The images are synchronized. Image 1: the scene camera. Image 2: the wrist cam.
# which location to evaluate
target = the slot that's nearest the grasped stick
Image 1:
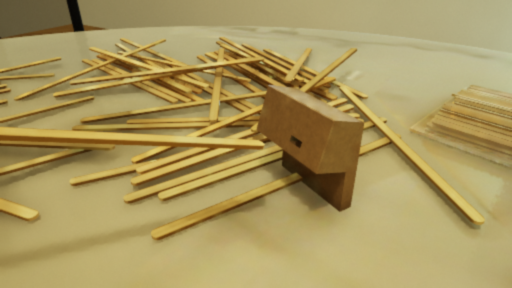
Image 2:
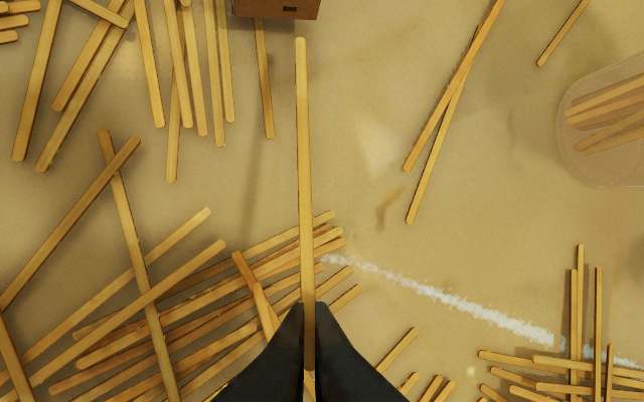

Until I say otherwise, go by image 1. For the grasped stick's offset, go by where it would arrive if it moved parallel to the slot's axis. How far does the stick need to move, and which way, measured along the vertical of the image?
1.1 mm toward the top
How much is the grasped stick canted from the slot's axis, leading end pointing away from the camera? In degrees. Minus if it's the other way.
-6.2
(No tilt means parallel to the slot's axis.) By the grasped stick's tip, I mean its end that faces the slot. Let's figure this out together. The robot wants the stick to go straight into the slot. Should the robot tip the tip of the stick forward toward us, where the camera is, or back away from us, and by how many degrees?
Back away from us, 6.2 degrees.
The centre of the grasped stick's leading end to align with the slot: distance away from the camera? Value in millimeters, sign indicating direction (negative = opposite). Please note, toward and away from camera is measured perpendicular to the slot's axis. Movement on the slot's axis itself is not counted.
+2.2
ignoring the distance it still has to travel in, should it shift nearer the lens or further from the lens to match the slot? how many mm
further from the lens, 2.2 mm
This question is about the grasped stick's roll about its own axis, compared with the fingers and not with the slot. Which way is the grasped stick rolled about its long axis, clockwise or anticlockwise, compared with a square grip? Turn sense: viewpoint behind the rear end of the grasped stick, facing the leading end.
Clockwise
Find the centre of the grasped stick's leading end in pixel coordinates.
[262, 144]
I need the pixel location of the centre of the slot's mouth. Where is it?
[295, 141]
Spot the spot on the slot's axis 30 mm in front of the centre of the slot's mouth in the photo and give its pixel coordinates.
[223, 141]
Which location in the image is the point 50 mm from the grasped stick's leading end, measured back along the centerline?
[96, 137]
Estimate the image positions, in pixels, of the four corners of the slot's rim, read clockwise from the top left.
[291, 134], [302, 142], [300, 148], [289, 141]
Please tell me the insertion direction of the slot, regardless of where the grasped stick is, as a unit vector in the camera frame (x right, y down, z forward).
[0.81, 0.00, 0.59]
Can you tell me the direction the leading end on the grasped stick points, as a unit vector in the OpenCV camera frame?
[0.87, 0.04, 0.49]
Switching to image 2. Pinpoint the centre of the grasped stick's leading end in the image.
[300, 38]
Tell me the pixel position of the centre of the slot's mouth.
[289, 9]
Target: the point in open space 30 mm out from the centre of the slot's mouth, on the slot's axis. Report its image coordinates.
[298, 63]
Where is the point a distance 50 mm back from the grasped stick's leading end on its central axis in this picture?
[303, 139]
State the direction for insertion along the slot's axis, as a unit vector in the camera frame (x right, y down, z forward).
[-0.16, -0.94, 0.31]
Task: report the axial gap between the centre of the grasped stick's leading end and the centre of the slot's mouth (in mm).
16.4 mm
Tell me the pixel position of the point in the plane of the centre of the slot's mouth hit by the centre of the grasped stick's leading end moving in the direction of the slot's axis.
[295, 9]
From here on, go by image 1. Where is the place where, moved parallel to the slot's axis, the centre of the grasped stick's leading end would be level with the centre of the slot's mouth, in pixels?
[299, 144]
